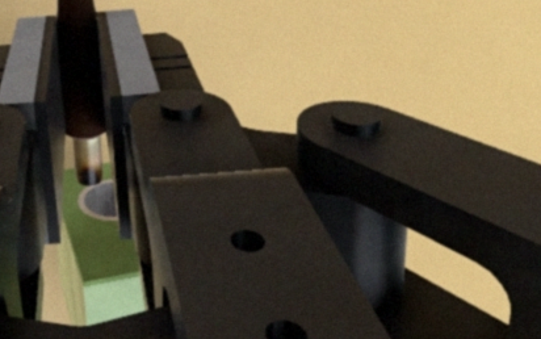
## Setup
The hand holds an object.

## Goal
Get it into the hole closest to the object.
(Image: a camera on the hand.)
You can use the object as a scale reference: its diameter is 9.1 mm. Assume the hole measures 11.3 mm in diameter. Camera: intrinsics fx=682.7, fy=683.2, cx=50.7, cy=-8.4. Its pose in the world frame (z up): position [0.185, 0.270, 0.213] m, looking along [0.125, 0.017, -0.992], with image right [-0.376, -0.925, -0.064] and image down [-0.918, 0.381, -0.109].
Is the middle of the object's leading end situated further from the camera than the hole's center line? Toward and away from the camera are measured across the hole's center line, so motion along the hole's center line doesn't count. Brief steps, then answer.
Leading end at (89, 178), hole at (112, 199)
Gap along the axis ≈ 6.2 mm
Pushed straight in, it lands at (91, 206)
Its miss has a component of 5.9 px nearer to the camera
Scale that way ≈ 3.04 px/mm
Offset = 5.9 / 3.04 = 1.9 mm
Answer: no
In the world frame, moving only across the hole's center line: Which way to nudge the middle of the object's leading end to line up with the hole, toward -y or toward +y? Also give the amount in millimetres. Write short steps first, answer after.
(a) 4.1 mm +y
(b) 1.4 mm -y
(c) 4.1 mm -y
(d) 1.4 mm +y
Move to the right ≈ 4.1 mm, along [-0.31, -0.95, 0.00]
Move further from the camera ≈ 1.9 mm, along [0.39, -0.12, -0.91]
y: 4.1 × -0.95 + 1.9 × -0.12 = -4.1 mm
Answer: c
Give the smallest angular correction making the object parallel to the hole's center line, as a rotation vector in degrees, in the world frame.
[0, 0, 0]
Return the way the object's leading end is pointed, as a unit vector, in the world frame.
[-0.87, 0.29, -0.40]
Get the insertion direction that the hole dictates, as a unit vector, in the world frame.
[-0.87, 0.28, -0.41]
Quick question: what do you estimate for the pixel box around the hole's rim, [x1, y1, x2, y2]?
[84, 182, 140, 216]
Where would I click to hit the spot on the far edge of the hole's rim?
(110, 182)
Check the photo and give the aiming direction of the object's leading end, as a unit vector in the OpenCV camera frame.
[0.09, 0.95, 0.30]
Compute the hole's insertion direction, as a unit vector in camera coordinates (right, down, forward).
[0.09, 0.95, 0.30]
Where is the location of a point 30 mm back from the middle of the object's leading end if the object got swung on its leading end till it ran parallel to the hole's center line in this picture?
(77, 34)
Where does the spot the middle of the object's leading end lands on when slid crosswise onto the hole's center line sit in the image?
(110, 171)
